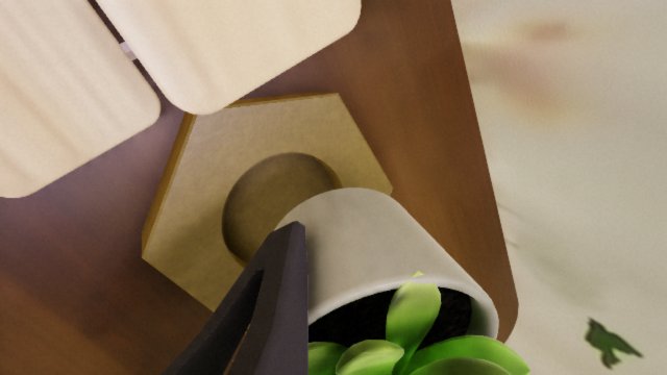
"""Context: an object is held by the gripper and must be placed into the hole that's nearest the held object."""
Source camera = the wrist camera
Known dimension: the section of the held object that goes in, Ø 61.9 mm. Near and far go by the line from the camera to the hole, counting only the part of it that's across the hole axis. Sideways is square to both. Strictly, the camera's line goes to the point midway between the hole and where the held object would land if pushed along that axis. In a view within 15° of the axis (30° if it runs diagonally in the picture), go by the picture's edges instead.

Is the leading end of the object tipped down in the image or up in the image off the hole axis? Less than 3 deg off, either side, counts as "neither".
up
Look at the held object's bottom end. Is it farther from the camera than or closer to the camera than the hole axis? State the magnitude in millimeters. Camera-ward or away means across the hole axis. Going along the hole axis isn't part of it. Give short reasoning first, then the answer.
Leading end at (340, 248), hole at (289, 217)
Gap along the axis ≈ 44.3 mm
Pushed straight in, it lands at (298, 213)
Its miss has a component of 3.9 px farther from the camera
Scale that way ≈ 1.68 px/mm
Offset = 3.9 / 1.68 = 2.3 mm
=> farther, 2.3 mm
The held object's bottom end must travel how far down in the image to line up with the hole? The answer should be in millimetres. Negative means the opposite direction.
4.5
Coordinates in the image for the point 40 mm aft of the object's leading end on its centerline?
(371, 335)
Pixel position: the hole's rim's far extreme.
(328, 250)
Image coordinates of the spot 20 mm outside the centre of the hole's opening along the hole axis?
(305, 231)
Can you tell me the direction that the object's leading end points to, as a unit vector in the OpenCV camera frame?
[-0.22, -0.51, 0.83]
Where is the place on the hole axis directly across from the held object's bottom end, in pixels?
(330, 253)
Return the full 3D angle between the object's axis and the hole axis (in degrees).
21 deg
